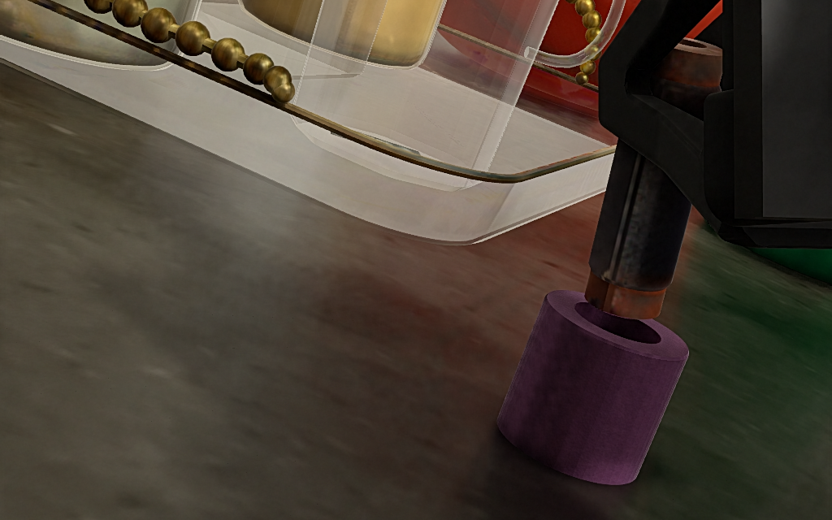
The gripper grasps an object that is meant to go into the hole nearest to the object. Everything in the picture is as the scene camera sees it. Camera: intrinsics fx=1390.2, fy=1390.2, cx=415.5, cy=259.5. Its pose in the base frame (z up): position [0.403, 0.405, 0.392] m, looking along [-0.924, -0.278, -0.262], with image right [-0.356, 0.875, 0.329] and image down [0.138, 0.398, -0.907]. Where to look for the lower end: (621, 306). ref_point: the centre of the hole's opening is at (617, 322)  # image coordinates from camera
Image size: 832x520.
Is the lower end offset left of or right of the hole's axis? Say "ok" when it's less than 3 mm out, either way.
ok
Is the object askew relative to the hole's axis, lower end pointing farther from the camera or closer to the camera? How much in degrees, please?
farther, 5°
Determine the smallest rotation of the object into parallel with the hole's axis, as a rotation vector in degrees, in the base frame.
[-7, -6, 0]
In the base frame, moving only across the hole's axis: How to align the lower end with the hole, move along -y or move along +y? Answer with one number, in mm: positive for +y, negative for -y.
+0.6
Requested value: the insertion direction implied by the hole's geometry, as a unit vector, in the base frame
[0.00, 0.00, -1.00]
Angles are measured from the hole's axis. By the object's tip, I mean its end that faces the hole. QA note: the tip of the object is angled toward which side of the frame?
Right
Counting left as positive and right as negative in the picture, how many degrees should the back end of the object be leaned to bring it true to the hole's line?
-8°
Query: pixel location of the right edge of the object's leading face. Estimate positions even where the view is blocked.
(659, 316)
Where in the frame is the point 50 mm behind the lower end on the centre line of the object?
(678, 79)
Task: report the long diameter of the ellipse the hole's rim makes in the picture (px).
93 px
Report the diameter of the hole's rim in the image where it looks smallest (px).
23 px
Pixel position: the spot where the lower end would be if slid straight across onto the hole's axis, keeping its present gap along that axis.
(623, 307)
